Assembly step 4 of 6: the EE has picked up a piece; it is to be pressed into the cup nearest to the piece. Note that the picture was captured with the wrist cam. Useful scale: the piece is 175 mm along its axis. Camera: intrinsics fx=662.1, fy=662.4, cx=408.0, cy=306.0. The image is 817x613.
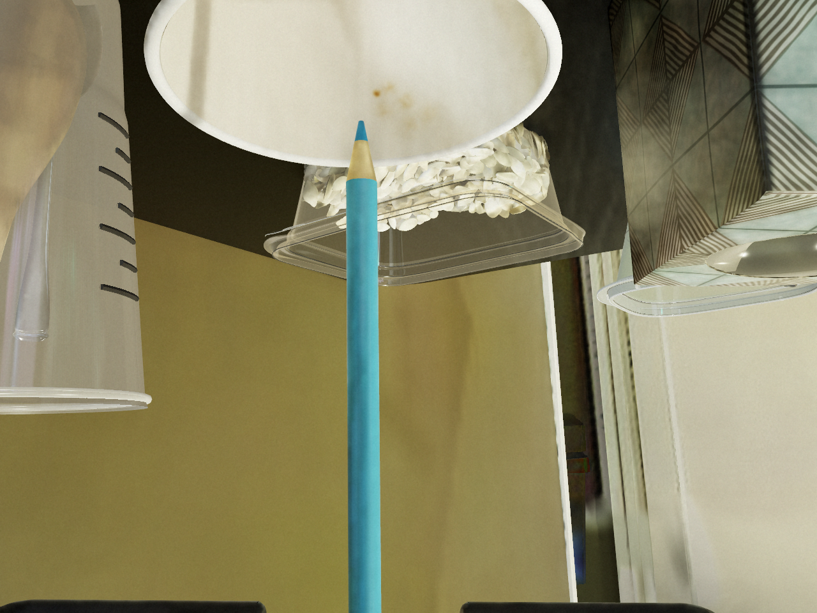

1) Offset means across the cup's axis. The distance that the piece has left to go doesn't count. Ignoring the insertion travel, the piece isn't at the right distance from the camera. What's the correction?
Bring it closer to the camera.
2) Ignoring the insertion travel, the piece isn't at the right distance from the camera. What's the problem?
It's too far from the camera.
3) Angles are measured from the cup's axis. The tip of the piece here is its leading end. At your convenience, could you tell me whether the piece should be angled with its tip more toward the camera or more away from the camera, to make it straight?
Away
